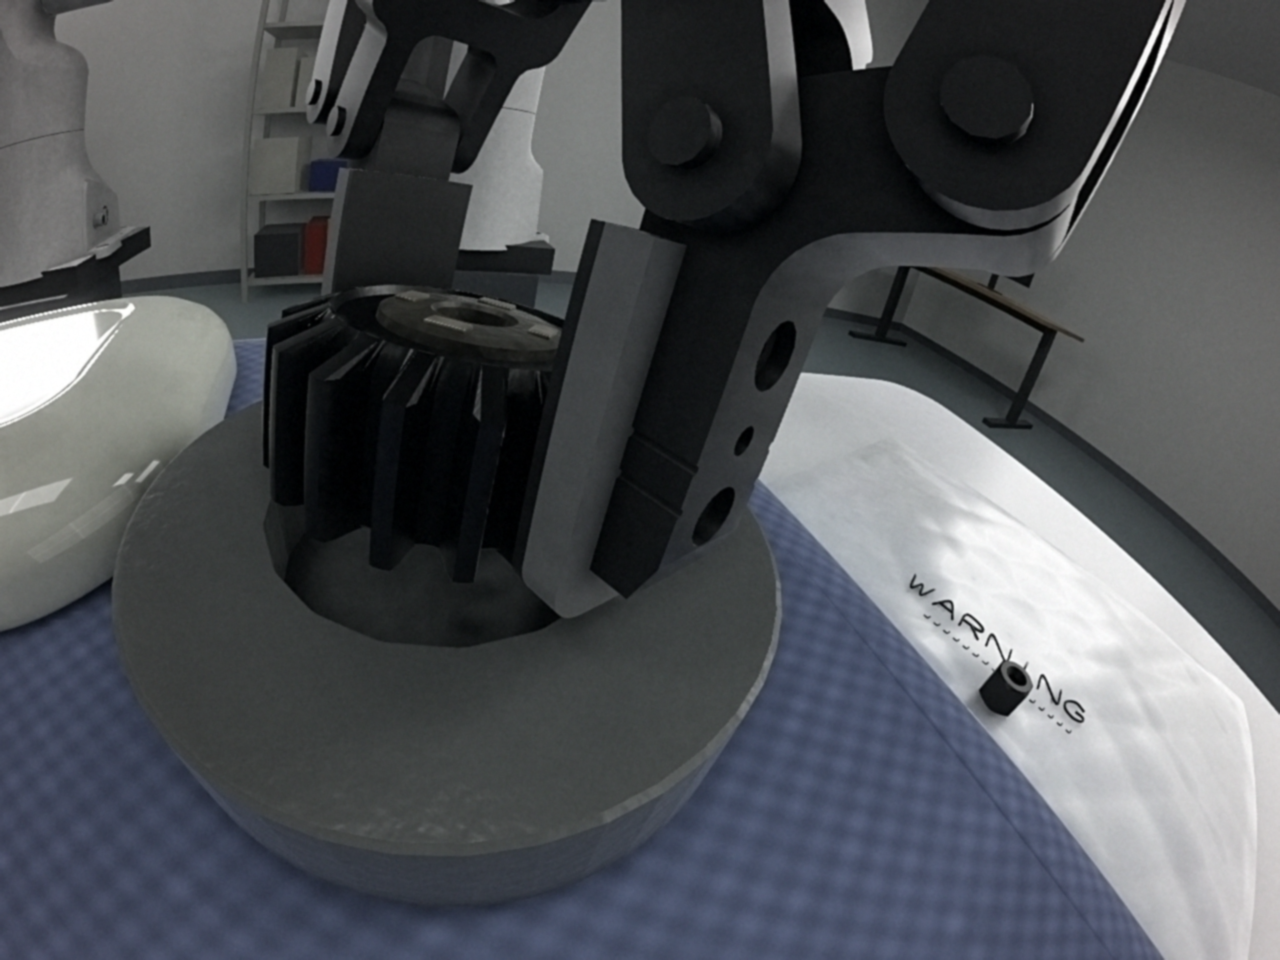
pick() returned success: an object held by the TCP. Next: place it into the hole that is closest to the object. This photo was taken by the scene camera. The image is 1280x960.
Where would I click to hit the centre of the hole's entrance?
(444, 500)
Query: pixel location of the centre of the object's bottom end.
(445, 467)
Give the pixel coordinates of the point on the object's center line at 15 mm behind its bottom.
(463, 368)
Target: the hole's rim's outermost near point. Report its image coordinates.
(448, 648)
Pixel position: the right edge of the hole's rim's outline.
(620, 501)
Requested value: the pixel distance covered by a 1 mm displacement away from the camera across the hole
4.1
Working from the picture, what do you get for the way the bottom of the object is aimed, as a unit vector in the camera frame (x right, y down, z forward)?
[-0.30, 0.86, 0.41]
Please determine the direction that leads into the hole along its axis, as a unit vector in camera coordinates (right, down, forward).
[-0.21, 0.82, 0.53]
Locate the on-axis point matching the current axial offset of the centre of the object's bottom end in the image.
(445, 470)
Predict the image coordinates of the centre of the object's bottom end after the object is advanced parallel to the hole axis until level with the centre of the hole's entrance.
(444, 497)
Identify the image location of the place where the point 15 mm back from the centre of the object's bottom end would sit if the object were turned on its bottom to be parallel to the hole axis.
(448, 370)
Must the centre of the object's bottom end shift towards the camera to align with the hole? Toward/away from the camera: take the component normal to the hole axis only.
yes
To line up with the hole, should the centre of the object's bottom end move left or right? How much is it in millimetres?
0 mm
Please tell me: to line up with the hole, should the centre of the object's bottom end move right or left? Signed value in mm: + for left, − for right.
0
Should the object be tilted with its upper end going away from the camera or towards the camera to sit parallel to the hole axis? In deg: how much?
5.1° towards
